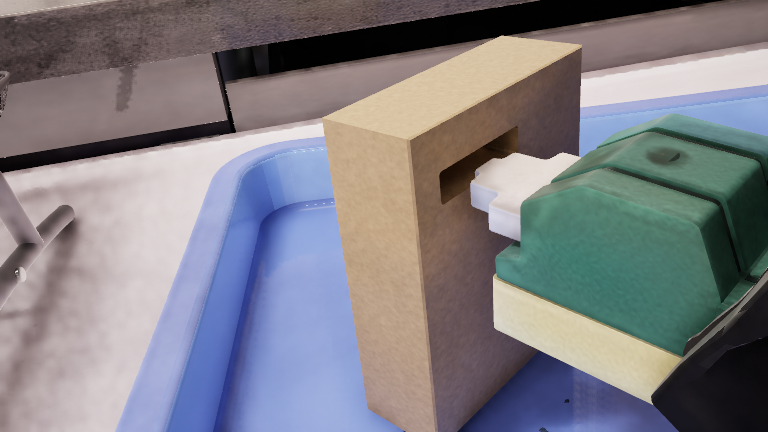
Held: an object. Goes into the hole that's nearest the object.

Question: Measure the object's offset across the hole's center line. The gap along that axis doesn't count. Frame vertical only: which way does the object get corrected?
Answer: Toward the top
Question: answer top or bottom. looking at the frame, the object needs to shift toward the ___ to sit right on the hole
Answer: top
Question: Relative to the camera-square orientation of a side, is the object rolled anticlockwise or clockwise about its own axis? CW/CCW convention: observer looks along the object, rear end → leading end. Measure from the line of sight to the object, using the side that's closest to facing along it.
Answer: Anticlockwise
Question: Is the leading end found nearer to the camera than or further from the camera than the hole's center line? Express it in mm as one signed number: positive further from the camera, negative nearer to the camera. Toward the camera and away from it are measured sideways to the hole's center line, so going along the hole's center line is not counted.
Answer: 0.7
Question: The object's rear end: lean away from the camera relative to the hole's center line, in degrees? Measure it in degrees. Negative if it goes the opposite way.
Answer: 0
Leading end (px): (483, 175)
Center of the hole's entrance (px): (481, 163)
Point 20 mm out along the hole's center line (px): (547, 180)
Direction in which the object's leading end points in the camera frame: [-0.72, -0.30, 0.62]
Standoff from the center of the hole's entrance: 1.3 mm
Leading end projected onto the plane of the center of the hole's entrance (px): (479, 174)
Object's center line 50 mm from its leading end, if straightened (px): (670, 225)
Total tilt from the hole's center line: 2°
